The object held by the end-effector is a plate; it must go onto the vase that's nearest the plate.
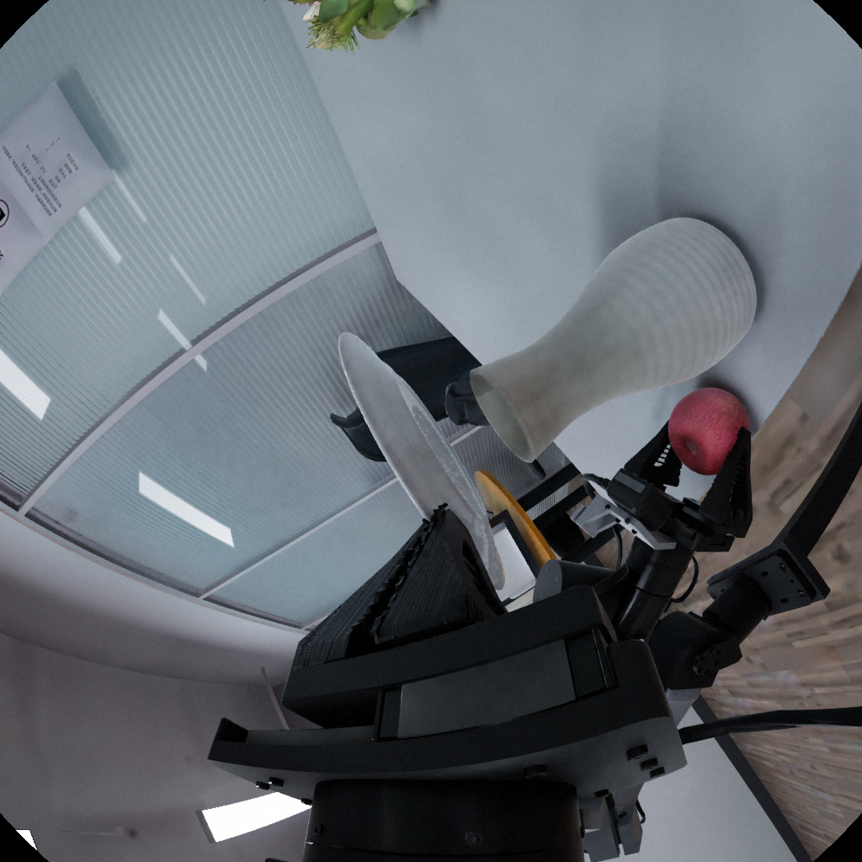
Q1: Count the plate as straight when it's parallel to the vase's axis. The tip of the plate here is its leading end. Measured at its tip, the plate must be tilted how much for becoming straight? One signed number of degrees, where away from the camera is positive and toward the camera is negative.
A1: +10°
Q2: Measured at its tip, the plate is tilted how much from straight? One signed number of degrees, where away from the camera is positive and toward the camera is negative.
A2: -10°
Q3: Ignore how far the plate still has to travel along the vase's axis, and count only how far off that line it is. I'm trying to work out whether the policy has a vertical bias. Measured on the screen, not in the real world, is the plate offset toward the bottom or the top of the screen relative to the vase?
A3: Top
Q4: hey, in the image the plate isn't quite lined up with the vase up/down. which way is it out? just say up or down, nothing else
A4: up
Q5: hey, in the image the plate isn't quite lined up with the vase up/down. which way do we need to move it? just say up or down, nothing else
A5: down
